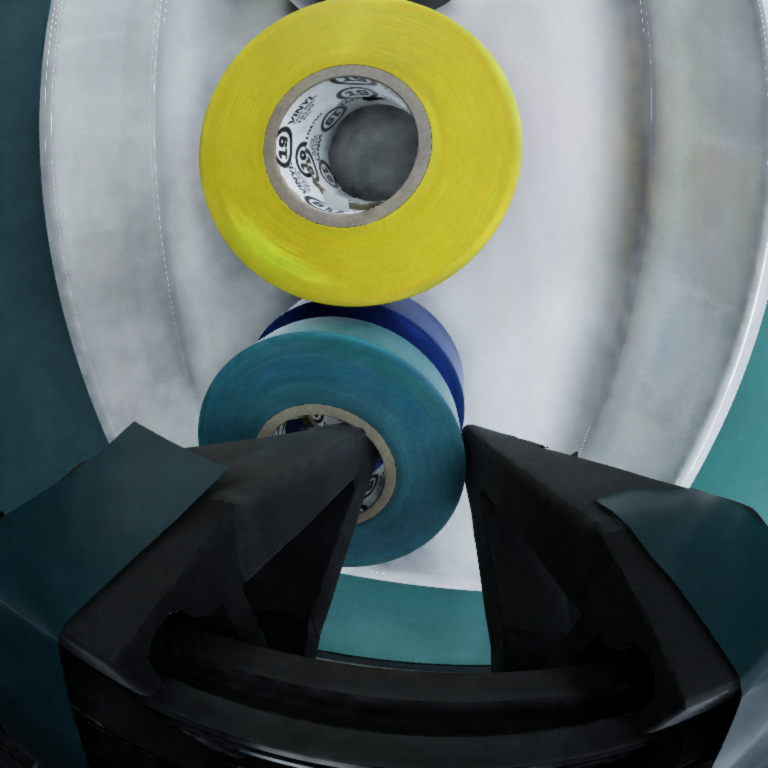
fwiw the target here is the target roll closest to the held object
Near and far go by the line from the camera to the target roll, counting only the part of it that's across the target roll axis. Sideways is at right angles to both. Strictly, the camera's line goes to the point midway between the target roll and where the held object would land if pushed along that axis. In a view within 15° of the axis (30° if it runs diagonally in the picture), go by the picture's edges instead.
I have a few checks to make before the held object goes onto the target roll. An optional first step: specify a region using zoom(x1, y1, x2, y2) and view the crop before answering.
zoom(130, 210, 480, 560)
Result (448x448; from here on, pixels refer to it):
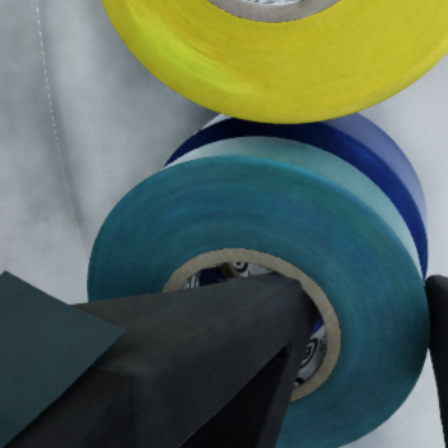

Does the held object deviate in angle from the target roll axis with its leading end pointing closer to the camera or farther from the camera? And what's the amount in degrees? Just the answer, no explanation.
Farther, 9.6°

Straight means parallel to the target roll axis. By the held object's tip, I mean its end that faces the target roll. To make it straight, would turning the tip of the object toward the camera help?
Yes

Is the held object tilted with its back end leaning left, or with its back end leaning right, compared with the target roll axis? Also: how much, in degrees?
Right, 1.2°
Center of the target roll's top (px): (279, 256)
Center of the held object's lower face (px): (264, 291)
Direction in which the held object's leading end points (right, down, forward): [0.09, -0.35, 0.93]
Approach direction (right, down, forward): [0.18, -0.48, 0.86]
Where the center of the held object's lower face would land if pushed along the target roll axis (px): (280, 256)
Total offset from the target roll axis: 0.3 mm
